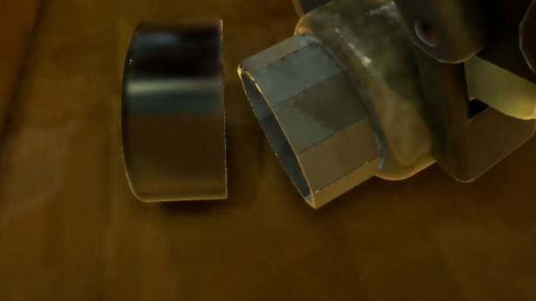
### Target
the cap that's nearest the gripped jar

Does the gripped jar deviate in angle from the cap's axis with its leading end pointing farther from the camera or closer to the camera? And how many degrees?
1° closer
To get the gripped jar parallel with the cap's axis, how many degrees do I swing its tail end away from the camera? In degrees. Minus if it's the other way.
-1
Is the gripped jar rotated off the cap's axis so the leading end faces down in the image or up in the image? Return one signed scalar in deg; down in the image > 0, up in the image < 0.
25
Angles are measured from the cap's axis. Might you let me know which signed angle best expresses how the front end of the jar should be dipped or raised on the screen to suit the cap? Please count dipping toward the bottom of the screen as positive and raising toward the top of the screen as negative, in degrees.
-25°
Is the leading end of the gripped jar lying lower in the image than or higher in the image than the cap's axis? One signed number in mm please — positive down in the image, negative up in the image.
7.3
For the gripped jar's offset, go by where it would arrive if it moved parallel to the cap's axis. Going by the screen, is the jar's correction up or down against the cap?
The correction is up on the screen.
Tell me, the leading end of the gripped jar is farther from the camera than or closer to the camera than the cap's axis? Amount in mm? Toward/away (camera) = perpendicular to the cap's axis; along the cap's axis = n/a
Unclear from this view: somewhere between 11.0 mm closer and 16.0 mm farther. I'd look again from closer, or from another side.
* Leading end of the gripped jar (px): [273, 133]
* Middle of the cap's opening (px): [224, 105]
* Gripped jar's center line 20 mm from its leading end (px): [342, 96]
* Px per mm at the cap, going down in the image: 4.0
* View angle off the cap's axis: 90°
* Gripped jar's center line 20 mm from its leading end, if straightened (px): [353, 130]
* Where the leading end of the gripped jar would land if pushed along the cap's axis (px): [225, 135]
